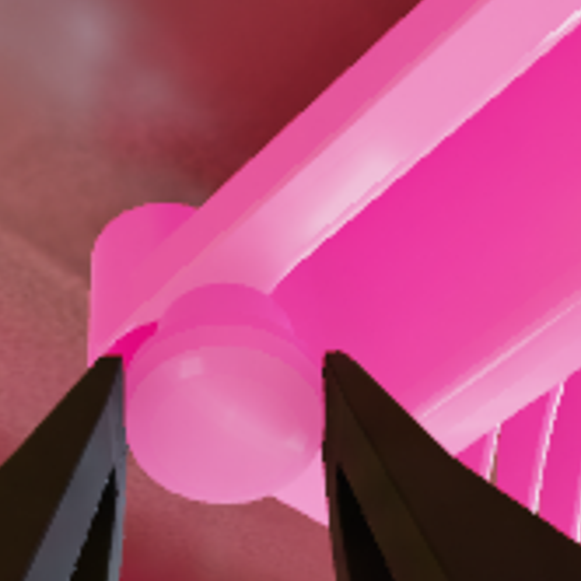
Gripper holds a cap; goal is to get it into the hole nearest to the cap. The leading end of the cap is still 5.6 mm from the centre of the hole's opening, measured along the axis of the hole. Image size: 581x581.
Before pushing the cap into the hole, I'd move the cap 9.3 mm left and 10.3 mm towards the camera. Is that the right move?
Not yet. That move goes the wrong way. Tilt the cap's tail end 6 degrees right and 9 degrees away from the camera, pivoting on its leading end. Move the cap 9.3 mm left and 10.3 mm away from the camera. Then push it straight in.
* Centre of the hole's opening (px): (171, 372)
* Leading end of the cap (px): (224, 342)
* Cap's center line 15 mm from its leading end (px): (224, 404)
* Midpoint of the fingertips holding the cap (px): (223, 388)
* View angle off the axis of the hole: 45 degrees
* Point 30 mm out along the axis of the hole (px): (184, 527)
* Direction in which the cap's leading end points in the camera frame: [0.01, -0.39, 0.92]
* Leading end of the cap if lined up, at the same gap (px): (173, 396)
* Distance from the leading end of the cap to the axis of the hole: 13.9 mm
